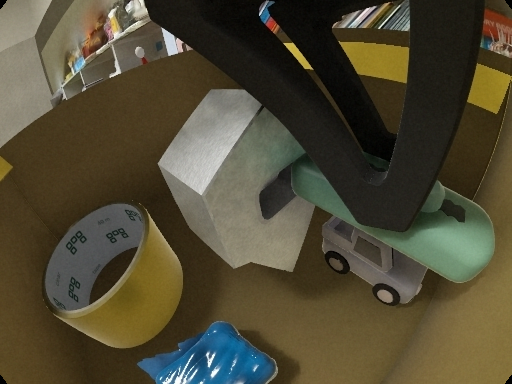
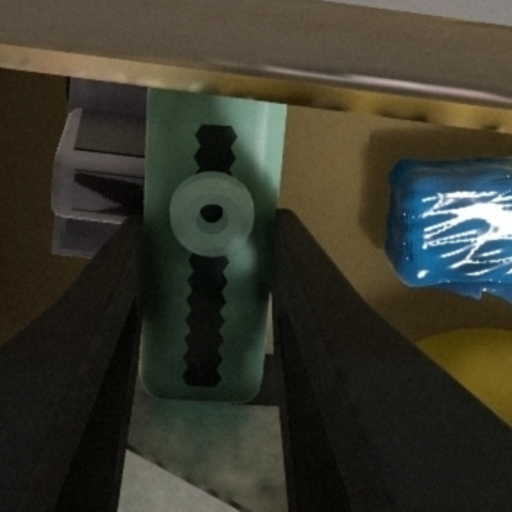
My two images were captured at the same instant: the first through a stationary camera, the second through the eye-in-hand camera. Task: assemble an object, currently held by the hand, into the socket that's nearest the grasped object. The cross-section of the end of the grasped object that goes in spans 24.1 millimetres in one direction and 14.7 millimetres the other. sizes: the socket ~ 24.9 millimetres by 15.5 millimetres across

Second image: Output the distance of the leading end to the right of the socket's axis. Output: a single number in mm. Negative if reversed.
-11.1
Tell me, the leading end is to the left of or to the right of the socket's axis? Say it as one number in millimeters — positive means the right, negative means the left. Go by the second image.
-11.1
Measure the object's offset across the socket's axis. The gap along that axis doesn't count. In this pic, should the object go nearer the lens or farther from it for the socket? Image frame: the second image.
Farther
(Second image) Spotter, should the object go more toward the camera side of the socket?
No
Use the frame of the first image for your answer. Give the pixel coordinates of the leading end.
(305, 162)
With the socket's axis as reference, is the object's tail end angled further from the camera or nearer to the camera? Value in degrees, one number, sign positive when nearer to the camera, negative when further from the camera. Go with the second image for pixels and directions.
-4
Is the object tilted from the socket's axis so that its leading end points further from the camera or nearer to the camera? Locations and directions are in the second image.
Nearer
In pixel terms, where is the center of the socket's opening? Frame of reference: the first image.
(285, 187)
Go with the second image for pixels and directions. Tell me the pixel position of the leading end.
(199, 386)
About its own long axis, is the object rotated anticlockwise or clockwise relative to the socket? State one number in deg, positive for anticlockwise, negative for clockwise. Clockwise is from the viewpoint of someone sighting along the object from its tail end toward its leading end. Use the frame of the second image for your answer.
0
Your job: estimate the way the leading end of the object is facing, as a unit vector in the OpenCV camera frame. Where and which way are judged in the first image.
[-0.70, -0.40, 0.59]
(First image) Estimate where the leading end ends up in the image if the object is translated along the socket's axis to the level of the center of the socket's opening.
(304, 162)
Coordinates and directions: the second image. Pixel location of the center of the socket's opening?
(254, 377)
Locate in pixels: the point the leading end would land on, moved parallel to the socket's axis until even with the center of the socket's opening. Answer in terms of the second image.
(199, 389)
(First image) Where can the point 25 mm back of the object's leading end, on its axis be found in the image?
(368, 190)
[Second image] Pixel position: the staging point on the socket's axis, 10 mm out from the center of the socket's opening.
(257, 336)
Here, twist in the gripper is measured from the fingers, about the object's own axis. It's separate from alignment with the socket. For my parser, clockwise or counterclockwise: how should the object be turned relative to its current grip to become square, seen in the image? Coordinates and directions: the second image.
clockwise
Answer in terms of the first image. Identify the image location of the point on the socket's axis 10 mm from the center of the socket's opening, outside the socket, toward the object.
(309, 198)
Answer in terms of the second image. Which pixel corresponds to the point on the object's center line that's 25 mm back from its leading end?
(206, 271)
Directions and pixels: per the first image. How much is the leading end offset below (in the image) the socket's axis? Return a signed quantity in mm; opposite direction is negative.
-10.7
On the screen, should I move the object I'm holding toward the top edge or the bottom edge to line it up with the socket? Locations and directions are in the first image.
bottom
